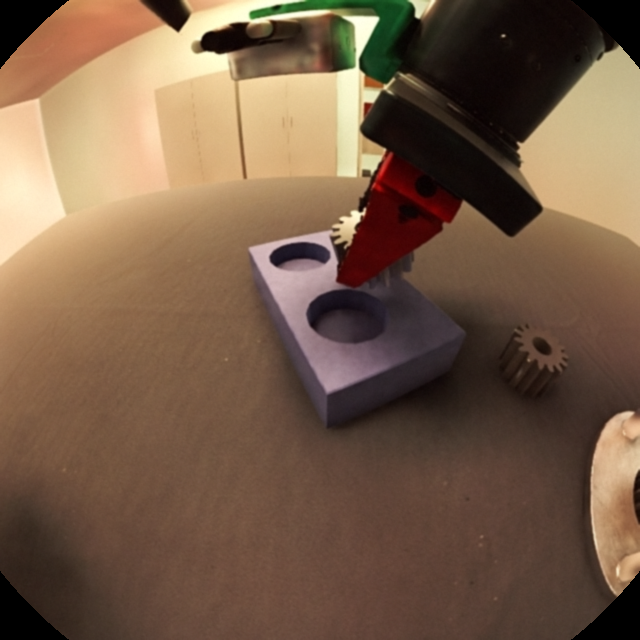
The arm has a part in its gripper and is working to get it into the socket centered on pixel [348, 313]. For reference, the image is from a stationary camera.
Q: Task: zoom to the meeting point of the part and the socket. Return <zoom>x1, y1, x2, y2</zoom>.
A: <zoom>290, 220, 470, 400</zoom>
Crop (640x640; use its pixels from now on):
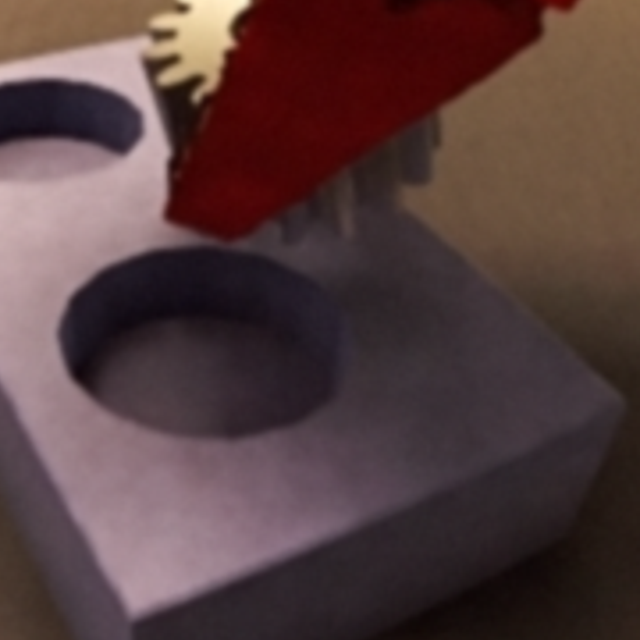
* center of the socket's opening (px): (206,331)
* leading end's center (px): (309,153)
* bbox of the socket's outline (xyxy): [58, 246, 355, 438]
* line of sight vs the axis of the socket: 50°
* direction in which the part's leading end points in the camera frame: [0.28, 0.62, 0.73]
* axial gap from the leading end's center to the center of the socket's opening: 16.1 mm
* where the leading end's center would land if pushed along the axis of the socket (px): (299,236)

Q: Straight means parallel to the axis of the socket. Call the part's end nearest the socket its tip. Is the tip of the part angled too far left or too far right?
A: Too far right

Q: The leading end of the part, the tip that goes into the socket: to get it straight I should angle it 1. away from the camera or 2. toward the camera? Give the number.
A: 2

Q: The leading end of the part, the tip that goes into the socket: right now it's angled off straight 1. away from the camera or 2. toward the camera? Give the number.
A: 1

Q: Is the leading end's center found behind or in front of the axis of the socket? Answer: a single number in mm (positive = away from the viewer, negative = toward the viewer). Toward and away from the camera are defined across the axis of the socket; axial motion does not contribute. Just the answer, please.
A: 27.4
